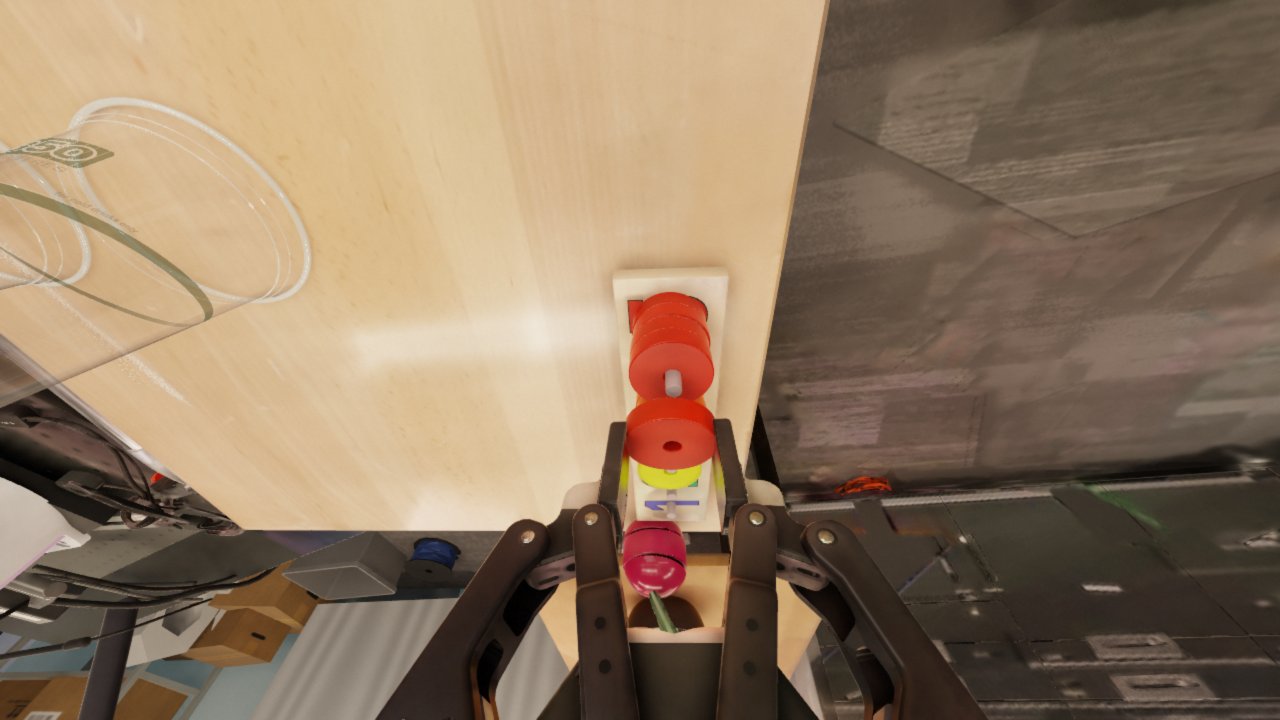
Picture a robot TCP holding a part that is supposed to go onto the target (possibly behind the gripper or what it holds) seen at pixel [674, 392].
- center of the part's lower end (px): (670, 425)
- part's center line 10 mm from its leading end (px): (670, 446)
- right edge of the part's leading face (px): (715, 424)
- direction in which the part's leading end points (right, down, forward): [0.04, -0.72, 0.70]
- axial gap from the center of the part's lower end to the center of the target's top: 9.2 mm
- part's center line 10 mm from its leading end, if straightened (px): (671, 444)
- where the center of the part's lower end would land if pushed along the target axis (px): (669, 409)
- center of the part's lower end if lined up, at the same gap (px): (674, 408)
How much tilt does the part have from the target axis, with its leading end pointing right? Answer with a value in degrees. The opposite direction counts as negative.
+1
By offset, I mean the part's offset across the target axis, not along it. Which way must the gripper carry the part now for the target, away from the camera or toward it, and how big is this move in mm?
Toward the camera, 9.8 mm.
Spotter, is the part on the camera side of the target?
No
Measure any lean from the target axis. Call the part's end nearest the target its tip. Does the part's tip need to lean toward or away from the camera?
It needs to lean away from the camera.
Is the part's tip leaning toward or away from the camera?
It's leaning toward the camera.
